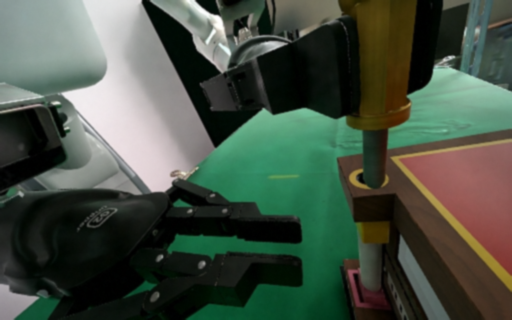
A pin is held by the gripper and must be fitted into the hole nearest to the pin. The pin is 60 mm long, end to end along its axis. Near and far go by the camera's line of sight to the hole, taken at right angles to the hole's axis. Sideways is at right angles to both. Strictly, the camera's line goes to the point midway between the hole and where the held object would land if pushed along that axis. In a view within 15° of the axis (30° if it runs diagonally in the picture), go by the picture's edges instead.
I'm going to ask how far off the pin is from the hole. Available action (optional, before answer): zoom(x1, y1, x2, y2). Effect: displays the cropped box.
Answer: zoom(300, 110, 450, 260)
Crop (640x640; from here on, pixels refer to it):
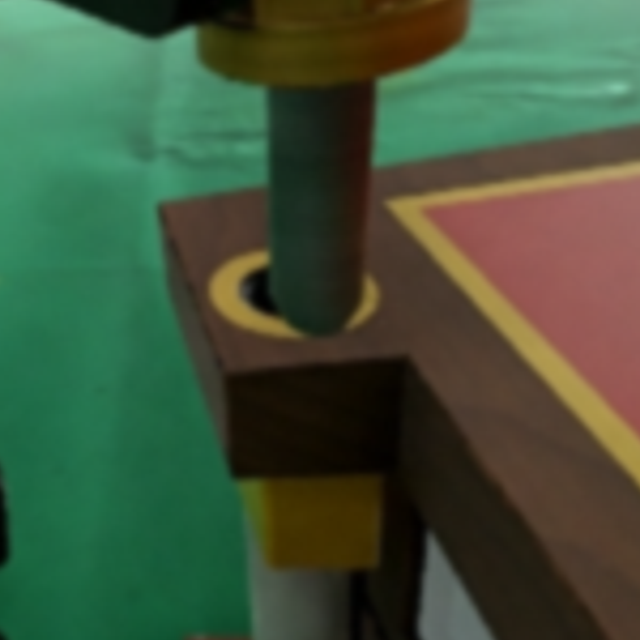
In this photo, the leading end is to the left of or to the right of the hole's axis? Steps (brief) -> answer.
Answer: Leading end at [315, 321], hole at [289, 289]
Gap along the axis ≈ 4.6 mm
Pushed straight in, it lands at [315, 364]
Its miss has a component of 24.7 px to the right
Scale that way ≈ 13.8 px/mm
Offset = 24.7 / 13.8 = 1.8 mm
So: Right
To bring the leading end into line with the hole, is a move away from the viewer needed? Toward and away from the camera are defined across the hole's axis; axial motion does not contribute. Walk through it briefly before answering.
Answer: Leading end at [315, 321], hole at [289, 289]
Gap along the axis ≈ 4.6 mm
Pushed straight in, it lands at [315, 364]
Its miss has a component of 72.7 px toward the viewer
Scale that way ≈ 7.5 px/mm
Offset = 72.7 / 7.5 = 9.7 mm
So: Yes
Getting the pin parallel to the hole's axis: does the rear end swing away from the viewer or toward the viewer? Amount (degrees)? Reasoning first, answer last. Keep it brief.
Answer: If it were straight, the pin would be seen about 50° from end-on
It's seen about 48° from end-on
Its rear end leans 50 - 48 = 2° toward the viewer, so its leading end points away from the viewer
So: Away, 2 deg
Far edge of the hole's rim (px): [289, 266]
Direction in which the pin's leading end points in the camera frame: [0.32, 0.82, 0.47]
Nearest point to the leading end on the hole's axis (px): [288, 250]
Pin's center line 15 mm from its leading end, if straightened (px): [313, 157]
